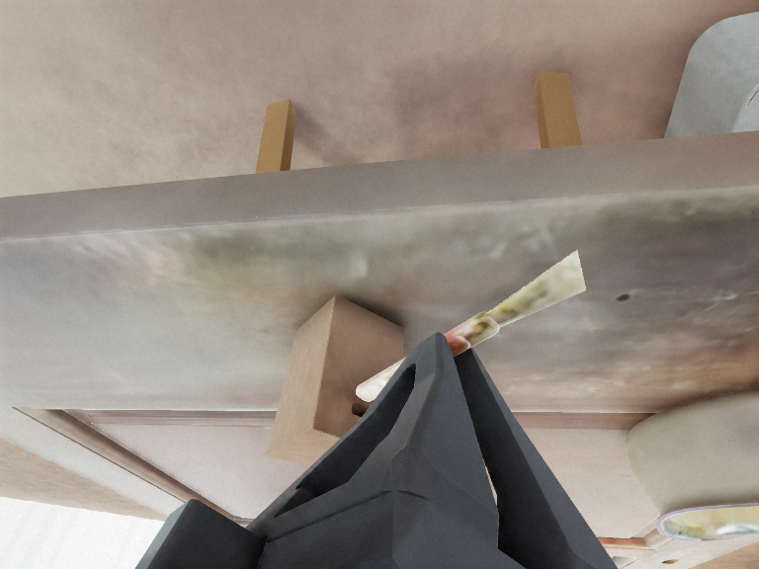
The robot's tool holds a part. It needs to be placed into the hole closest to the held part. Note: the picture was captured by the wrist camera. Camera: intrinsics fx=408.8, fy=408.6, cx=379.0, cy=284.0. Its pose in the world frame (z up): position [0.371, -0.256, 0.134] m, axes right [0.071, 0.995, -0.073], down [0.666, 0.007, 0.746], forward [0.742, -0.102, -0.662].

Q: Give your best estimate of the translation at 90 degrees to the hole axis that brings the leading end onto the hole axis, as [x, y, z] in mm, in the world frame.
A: [3.8, 4.5, 2.5]
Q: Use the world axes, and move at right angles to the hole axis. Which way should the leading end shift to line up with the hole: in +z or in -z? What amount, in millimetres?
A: +z, 2.5 mm
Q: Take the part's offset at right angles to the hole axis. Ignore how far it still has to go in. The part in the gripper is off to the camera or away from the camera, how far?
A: To the camera, 2.8 mm.
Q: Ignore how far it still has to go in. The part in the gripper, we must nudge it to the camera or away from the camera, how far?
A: Away from the camera, 2.8 mm.
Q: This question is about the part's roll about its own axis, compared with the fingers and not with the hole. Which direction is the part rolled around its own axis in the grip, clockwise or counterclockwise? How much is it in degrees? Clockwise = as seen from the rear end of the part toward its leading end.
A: clockwise, 1 deg
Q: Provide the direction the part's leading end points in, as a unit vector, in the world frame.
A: [0.77, -0.64, -0.03]
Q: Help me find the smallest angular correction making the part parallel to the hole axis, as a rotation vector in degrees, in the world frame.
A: [-1, -1, -1]
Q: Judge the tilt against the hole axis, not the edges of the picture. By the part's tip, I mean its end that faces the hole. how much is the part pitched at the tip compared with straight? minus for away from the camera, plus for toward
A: -2°
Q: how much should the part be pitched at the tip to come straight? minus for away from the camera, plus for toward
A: +2°
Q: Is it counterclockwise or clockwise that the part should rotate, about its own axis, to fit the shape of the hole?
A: counterclockwise
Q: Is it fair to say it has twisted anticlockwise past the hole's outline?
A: No
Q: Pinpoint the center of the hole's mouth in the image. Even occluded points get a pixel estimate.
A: (361, 410)
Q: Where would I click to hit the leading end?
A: (361, 395)
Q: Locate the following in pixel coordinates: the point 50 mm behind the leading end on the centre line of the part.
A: (439, 350)
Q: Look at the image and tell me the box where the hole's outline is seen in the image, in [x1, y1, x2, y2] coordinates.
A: [351, 402, 370, 419]
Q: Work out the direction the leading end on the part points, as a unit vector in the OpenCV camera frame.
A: [-0.58, 0.49, 0.66]
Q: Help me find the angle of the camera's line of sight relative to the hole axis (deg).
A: 39 deg
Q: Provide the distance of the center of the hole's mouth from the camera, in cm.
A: 19.0 cm
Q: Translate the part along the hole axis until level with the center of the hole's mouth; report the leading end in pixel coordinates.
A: (350, 401)
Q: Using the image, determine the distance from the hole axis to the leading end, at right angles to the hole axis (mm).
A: 6.4 mm
